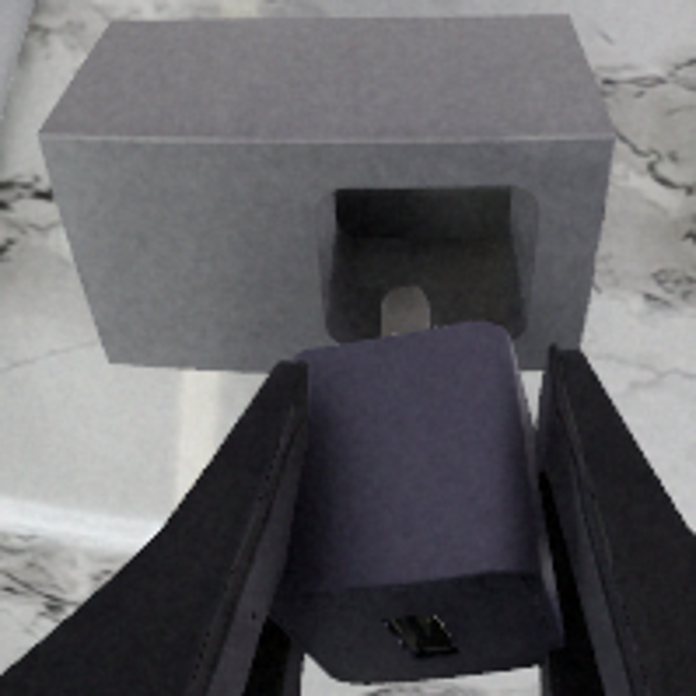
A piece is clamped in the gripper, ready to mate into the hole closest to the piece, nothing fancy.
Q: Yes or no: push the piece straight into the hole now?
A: No. Twist the piece 14° clockwise, as seen from its rear end. Shift the piece 1.8 mm to the right. Then slide it straight in.
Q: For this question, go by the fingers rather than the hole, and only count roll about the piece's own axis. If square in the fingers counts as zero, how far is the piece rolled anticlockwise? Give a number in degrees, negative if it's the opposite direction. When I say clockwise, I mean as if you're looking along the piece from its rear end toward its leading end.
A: 14
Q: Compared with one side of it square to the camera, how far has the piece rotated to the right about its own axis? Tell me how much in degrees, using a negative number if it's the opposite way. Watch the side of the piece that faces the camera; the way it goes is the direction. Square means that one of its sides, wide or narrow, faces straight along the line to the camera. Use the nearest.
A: -13
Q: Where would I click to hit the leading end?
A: (415, 319)
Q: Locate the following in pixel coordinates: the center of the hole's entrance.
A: (427, 274)
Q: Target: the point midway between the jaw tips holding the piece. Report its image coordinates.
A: (413, 396)
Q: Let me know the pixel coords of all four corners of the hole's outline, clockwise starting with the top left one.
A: (311, 188), (542, 184), (525, 344), (327, 347)
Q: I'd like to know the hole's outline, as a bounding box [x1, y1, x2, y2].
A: [311, 184, 542, 347]
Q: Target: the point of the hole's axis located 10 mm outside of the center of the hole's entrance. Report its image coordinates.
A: (428, 322)
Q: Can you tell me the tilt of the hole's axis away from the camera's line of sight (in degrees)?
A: 43°
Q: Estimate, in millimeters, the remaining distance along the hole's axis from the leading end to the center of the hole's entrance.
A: 8.9 mm
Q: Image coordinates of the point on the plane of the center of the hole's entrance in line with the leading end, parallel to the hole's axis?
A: (414, 277)
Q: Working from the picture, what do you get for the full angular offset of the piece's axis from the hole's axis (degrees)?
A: 1°
